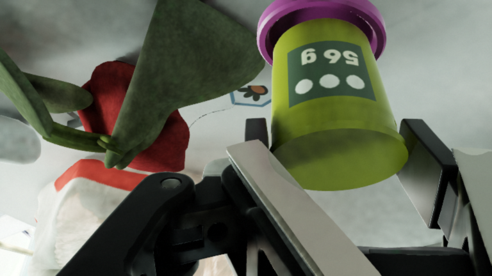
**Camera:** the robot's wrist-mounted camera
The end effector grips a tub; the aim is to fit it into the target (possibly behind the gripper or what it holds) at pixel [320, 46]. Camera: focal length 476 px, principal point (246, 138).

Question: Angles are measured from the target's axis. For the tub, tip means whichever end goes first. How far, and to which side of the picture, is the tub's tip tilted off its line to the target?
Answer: 6.2° to the left
